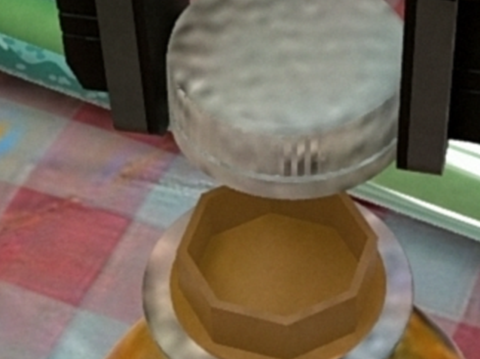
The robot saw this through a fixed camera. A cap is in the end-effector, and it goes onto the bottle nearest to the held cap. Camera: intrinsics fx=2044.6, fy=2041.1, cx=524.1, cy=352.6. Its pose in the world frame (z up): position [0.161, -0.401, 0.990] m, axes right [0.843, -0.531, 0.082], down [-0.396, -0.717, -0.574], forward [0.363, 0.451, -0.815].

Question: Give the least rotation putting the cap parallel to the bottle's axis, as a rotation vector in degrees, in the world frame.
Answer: [4, -3, 0]
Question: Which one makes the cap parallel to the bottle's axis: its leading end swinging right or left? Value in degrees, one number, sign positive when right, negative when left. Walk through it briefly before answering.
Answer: Leading end at x=291, y=113
10 mm back along its center line: x=291, y=63
If it were straight, that would be at x=291, y=67
The difference has a component of 0.5 px right
At about 7.0 px/mm, that's 0.5 / 7.0 = 0.1 mm
Its tail end leans asin(0.1 / 10) = 1° that way, so its leading end points left
So: 1
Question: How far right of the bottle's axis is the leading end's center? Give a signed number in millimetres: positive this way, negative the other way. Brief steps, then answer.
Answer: Leading end at x=291, y=113, bottle at x=277, y=243
Gap along the axis ≈ 17.2 mm
Pushed straight on, it lands at x=293, y=188
Its miss has a component of 16.8 px right
Scale that way ≈ 6.58 px/mm
Offset = 16.8 / 6.58 = 2.6 mm
So: 2.6
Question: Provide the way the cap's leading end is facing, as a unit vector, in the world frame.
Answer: [-0.05, -0.07, -1.00]
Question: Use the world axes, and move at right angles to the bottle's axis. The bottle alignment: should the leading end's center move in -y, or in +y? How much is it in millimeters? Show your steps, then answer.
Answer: Move right ≈ -2.5 mm, along [0.89, -0.46, 0.00]
Move away from the camera ≈ -10.8 mm, along [0.46, 0.89, 0.00]
y: -2.5 × -0.46 + -10.8 × 0.89 = -8.5 mm
So: -y, 8.5 mm
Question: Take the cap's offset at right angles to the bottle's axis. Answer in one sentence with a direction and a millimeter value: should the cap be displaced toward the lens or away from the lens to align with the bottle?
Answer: It should be displaced 10.8 mm toward the lens.
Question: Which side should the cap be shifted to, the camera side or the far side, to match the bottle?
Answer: The camera side, 10.8 mm.
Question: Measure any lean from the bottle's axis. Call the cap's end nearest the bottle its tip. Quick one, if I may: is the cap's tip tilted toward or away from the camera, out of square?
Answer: Toward
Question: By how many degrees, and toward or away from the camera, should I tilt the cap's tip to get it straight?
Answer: 5 degrees, away from the camera.
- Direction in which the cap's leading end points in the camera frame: [-0.08, 0.64, 0.76]
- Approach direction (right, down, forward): [-0.08, 0.57, 0.82]
